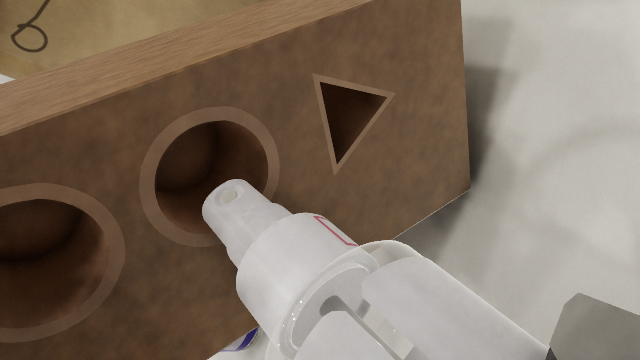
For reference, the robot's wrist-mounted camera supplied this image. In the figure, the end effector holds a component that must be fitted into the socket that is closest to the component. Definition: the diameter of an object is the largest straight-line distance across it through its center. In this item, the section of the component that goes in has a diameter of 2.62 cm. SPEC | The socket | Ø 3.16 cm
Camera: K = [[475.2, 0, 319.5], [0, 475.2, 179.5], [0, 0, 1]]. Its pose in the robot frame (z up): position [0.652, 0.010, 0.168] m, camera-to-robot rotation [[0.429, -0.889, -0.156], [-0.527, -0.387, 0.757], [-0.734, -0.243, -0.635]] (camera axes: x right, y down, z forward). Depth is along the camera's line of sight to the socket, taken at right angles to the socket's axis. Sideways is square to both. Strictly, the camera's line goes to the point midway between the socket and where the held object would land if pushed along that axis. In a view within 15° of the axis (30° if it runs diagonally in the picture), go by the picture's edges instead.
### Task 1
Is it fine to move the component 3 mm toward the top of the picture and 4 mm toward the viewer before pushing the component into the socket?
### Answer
Not yet. Tilt the component's back end 4° toward the top of the picture and 11° toward the viewer, pivoting on its leading end. Then make that move, and guide it straight in.
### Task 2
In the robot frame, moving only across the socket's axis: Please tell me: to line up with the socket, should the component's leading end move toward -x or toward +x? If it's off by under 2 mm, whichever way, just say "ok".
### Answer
+x
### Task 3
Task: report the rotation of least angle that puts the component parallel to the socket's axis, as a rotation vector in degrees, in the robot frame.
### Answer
[-9, -1, 8]
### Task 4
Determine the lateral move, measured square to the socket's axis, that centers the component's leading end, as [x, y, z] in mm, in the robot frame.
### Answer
[4.2, 0.4, 3.2]
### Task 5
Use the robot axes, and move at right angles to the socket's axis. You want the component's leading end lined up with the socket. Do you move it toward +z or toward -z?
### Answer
+z
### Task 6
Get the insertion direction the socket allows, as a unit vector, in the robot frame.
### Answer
[-0.09, 1.00, 0.00]
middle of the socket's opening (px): (215, 179)
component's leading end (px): (226, 201)
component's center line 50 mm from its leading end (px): (350, 327)
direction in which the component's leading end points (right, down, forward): [-0.61, -0.46, 0.64]
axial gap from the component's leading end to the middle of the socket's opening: 4 mm
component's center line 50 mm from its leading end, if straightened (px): (339, 295)
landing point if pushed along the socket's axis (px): (220, 196)
